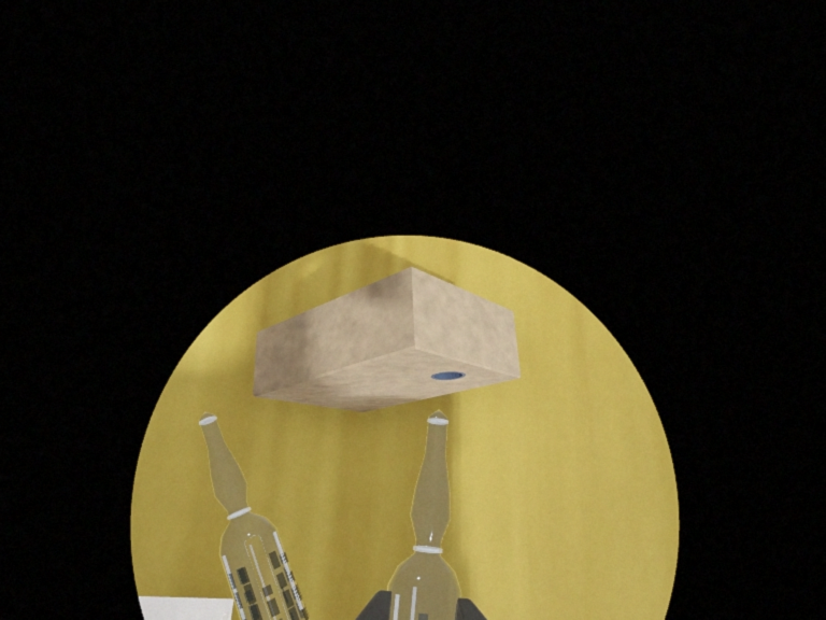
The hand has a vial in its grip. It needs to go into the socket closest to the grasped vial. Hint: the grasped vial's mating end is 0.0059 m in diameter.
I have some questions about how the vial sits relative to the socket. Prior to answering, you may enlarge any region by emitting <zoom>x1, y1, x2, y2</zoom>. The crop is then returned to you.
<zoom>290, 330, 500, 540</zoom>
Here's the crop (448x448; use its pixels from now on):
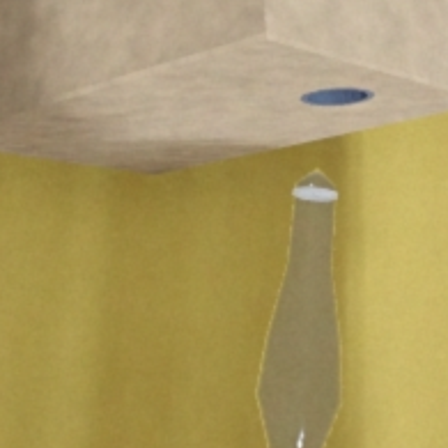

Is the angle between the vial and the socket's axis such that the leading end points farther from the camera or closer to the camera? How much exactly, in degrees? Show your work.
If it were straight, the vial would be seen about 80° from end-on
It's seen about 81° from end-on
Its back end leans 81 - 80 = 1° farther from the camera, so its leading end points closer to the camera
Answer: 1° closer

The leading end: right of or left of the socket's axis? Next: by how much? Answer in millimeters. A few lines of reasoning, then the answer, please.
Leading end at [317, 168], socket at [337, 97]
Gap along the axis ≈ 8.2 mm
Pushed straight in, it lands at [313, 99]
Its miss has a component of 24.1 px left
Scale that way ≈ 8.46 px/mm
Offset = 24.1 / 8.46 = 2.8 mm
Answer: 2.8 mm left

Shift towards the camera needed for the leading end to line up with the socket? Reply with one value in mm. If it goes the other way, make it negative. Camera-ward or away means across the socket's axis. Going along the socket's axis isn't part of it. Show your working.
Leading end at [317, 168], socket at [337, 97]
Gap along the axis ≈ 8.2 mm
Pushed straight in, it lands at [313, 99]
Its miss has a component of 0.6 px farther from the camera
Scale that way ≈ 2.01 px/mm
Offset = 0.6 / 2.01 = 0.3 mm
Answer: 0.3

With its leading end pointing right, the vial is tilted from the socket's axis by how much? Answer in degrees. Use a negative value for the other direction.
8

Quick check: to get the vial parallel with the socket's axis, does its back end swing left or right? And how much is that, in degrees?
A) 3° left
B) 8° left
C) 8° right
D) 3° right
C

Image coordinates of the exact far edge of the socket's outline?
[337, 104]

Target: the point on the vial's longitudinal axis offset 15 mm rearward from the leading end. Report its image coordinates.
[306, 302]

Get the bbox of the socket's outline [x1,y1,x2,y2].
[307, 89, 367, 104]

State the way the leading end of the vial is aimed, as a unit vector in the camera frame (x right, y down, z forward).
[0.09, -0.94, 0.33]

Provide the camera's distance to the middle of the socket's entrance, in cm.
13.8 cm

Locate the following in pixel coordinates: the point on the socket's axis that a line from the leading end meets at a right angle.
[341, 166]
